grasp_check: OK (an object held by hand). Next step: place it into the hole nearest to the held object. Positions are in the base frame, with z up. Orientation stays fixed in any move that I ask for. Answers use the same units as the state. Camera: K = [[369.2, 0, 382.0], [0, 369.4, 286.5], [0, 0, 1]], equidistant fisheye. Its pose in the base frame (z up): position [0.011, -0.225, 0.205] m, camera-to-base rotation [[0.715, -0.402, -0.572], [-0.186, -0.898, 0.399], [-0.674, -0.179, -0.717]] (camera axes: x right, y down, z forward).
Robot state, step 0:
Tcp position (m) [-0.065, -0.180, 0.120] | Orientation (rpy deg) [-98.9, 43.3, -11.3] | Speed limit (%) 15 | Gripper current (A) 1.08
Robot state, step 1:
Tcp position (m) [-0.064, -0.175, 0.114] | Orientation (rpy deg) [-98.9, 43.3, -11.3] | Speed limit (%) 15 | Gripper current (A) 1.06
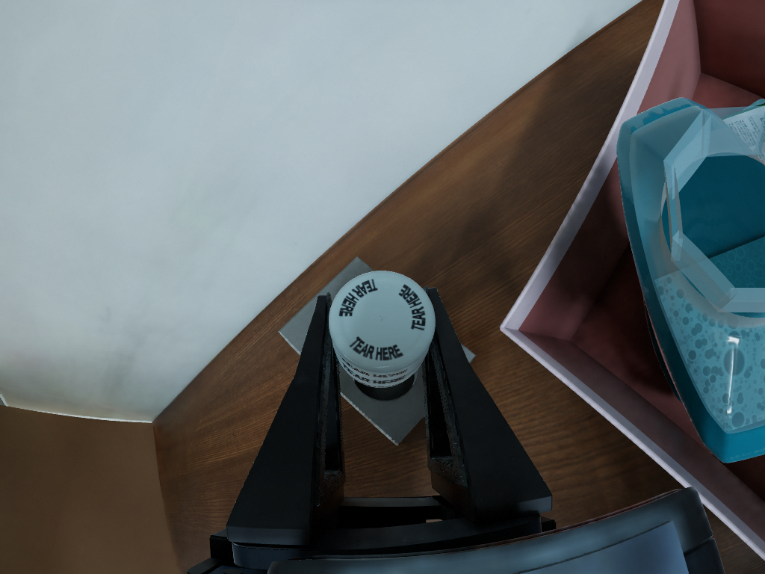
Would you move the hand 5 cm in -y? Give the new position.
[-0.064, -0.225, 0.114]

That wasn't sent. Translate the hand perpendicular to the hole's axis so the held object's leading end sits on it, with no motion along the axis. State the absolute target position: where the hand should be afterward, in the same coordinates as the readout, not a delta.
[-0.062, -0.173, 0.112]

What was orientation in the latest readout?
[-98.9, 43.3, -11.3]
